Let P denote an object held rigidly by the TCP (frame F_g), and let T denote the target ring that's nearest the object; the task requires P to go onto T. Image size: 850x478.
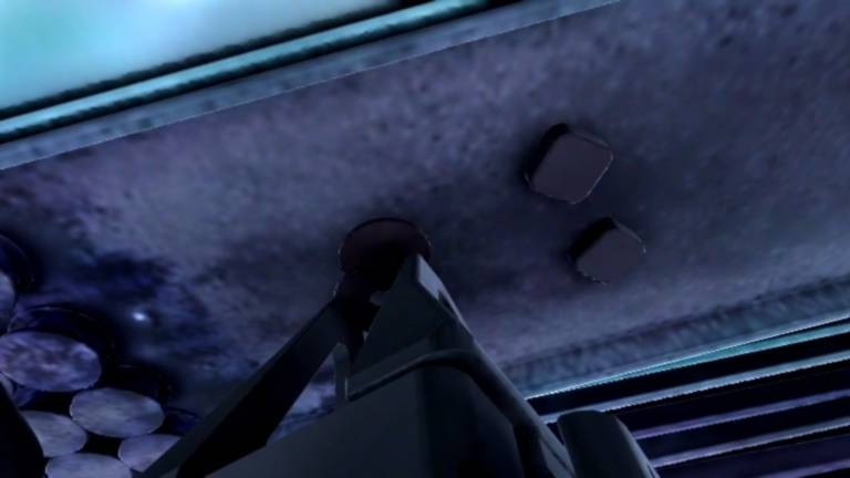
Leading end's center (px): (382, 295)
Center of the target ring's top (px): (385, 258)
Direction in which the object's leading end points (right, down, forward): [-0.13, -0.61, 0.78]
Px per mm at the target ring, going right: 3.2
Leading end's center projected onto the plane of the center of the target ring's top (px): (380, 271)

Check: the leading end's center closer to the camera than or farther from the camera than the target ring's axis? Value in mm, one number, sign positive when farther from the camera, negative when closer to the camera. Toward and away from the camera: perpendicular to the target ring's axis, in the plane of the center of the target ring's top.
5

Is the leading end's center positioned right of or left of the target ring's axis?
Left

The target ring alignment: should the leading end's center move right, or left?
Right

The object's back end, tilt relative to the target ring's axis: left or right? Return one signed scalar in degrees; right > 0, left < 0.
-0.4
